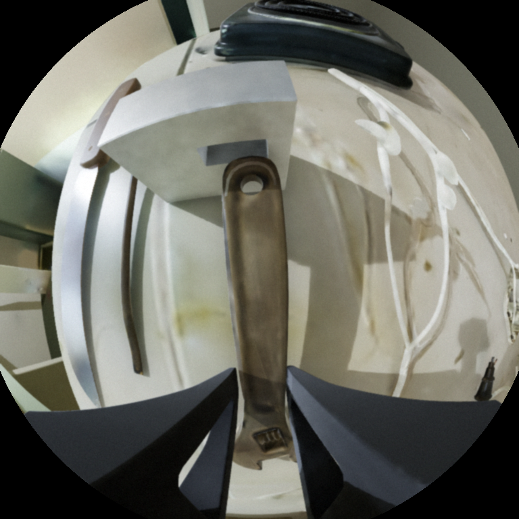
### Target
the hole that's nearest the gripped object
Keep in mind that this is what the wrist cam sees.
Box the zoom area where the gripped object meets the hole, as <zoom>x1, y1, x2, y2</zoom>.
<zoom>70, 120, 370, 420</zoom>
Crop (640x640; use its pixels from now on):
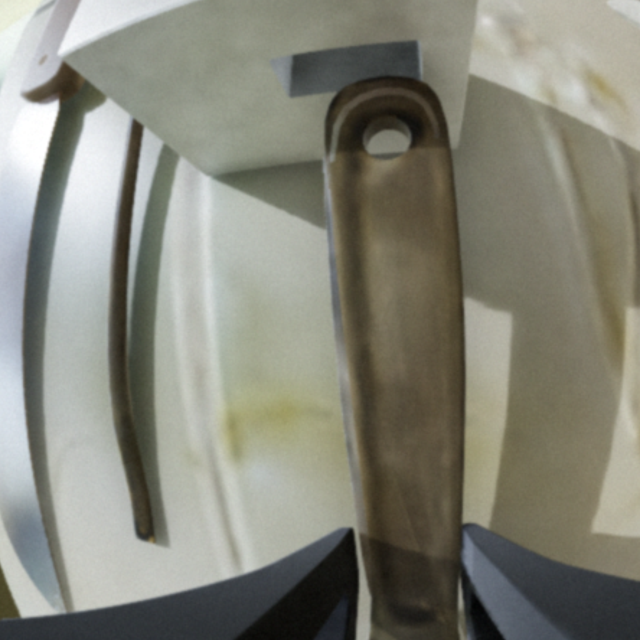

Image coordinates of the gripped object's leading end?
[383, 84]

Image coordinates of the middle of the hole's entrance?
[348, 69]

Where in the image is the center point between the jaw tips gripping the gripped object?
[408, 552]

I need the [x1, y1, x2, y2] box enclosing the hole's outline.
[267, 40, 422, 98]

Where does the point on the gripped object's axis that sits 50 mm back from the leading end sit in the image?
[397, 352]

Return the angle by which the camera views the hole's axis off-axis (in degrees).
52 deg

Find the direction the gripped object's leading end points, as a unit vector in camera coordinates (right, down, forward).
[-0.05, -1.00, -0.02]

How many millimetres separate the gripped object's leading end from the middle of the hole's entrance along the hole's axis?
2.2 mm

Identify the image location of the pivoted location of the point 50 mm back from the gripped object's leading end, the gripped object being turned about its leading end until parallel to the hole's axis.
[397, 355]

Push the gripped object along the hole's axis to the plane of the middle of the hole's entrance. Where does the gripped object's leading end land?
[383, 75]

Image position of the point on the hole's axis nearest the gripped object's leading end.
[348, 78]

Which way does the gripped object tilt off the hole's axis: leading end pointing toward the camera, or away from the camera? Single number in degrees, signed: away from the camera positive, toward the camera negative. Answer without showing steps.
-8

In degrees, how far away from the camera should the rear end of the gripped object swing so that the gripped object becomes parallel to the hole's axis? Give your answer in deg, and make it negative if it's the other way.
-8

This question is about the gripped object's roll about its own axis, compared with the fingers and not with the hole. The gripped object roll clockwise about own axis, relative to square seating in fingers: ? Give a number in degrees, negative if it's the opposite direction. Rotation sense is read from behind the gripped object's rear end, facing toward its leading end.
-1

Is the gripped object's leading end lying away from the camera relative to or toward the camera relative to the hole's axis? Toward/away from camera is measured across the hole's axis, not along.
Away

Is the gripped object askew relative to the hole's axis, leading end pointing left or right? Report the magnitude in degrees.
0 deg
